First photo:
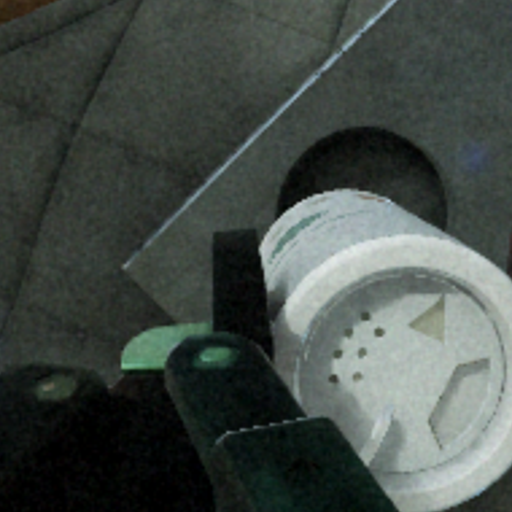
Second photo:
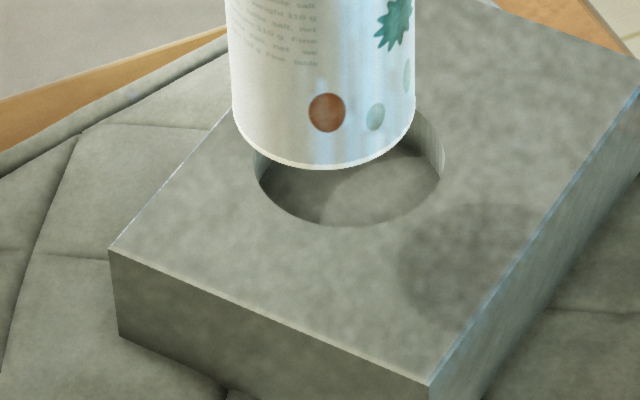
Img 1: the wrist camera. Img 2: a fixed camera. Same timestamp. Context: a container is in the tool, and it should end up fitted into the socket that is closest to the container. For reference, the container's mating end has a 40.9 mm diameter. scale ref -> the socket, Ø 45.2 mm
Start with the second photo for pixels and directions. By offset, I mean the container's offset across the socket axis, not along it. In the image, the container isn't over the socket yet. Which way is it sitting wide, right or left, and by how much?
Left, 5.3 mm

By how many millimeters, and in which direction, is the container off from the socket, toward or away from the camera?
12.9 mm toward the camera
